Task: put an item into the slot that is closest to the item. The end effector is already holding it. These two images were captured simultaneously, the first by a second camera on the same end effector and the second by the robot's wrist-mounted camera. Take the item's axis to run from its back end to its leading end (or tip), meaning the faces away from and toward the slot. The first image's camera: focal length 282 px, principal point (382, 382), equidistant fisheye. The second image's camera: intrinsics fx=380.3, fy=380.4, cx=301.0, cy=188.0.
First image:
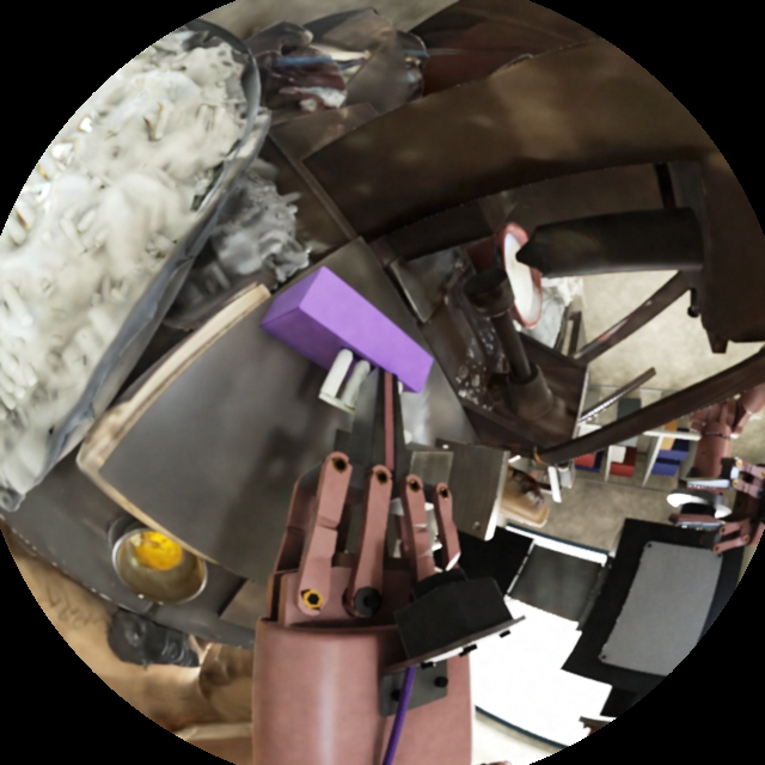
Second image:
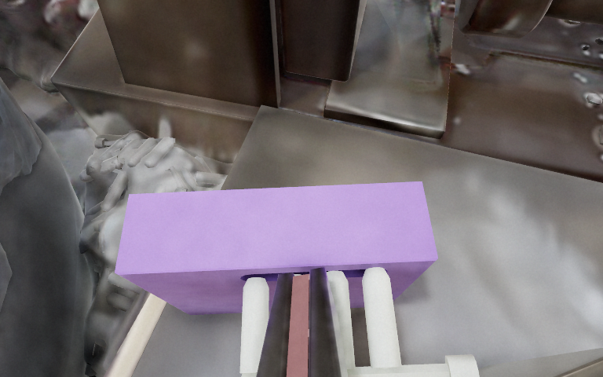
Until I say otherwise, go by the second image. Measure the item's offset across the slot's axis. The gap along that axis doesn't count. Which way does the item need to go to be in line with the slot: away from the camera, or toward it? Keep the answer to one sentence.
It needs to go away from the camera.
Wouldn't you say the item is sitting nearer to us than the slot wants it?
Yes
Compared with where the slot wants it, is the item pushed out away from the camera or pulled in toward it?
Pulled in
